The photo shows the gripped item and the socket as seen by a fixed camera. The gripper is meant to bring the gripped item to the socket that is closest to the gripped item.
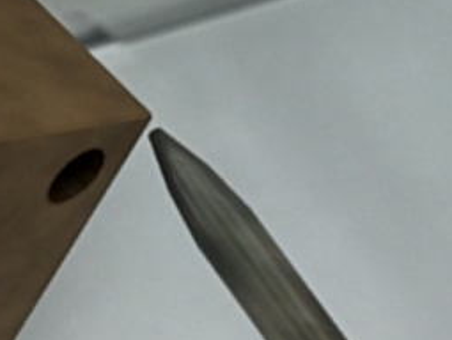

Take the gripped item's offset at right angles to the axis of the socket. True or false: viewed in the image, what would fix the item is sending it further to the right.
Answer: False
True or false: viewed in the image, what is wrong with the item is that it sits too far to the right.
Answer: True
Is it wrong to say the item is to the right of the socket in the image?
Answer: No
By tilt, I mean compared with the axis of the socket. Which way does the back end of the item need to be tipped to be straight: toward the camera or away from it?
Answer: The back end needs to be tipped toward the camera.
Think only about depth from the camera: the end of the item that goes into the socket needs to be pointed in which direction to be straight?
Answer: Away from the camera
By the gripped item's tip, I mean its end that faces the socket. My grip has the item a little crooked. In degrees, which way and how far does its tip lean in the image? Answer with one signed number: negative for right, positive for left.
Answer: -9°
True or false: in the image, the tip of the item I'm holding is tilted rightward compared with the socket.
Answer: True
